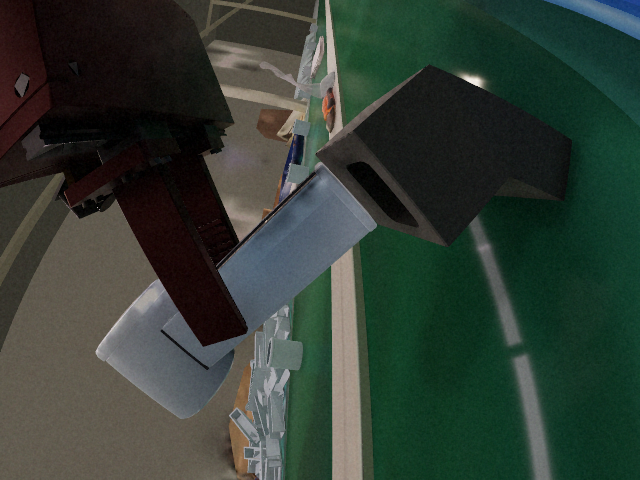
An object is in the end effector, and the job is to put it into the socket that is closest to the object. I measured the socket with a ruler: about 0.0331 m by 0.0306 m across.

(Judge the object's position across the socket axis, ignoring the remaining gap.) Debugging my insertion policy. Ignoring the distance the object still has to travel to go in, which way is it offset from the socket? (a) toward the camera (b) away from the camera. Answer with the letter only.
b

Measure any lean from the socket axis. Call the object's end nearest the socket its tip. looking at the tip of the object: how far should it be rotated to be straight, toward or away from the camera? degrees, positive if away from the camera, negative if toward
+12°

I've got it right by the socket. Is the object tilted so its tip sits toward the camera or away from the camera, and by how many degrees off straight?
Tip toward the camera, 12°

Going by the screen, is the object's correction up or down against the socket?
The correction is down on the screen.
